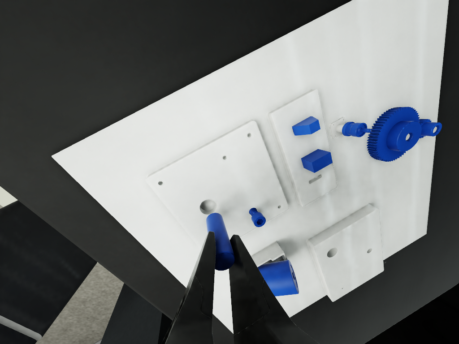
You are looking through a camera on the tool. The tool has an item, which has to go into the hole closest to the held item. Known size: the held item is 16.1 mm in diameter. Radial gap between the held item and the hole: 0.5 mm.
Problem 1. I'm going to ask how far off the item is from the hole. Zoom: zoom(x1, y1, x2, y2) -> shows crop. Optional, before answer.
zoom(150, 180, 260, 290)
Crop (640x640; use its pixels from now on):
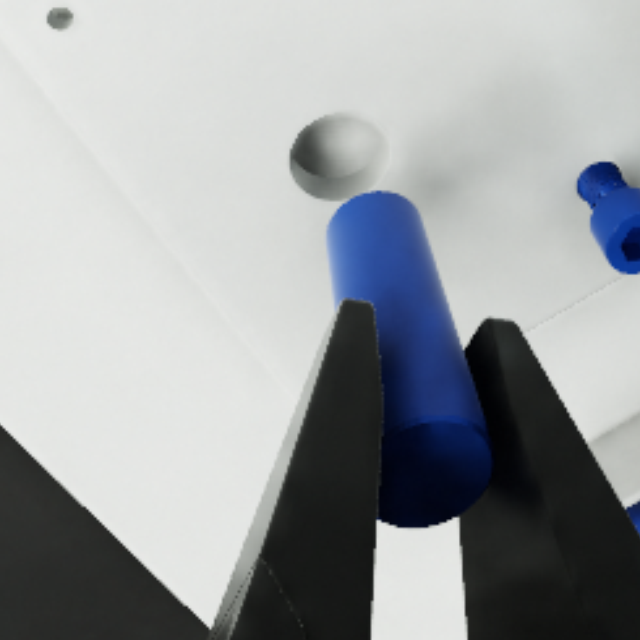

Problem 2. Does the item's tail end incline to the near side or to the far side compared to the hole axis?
near side

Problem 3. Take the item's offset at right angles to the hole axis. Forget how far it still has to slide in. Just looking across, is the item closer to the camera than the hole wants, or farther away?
farther away

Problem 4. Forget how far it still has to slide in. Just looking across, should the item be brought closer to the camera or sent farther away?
closer

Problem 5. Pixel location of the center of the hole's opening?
(340, 158)

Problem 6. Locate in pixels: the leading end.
(374, 233)

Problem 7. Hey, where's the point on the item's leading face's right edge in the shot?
(422, 220)

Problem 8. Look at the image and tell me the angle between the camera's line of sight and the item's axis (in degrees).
34°

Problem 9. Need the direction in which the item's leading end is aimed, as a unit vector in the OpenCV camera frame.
[-0.21, -0.28, 0.94]

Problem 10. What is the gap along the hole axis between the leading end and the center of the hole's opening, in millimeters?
12 mm

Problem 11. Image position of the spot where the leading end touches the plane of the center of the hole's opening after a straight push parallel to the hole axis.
(364, 190)
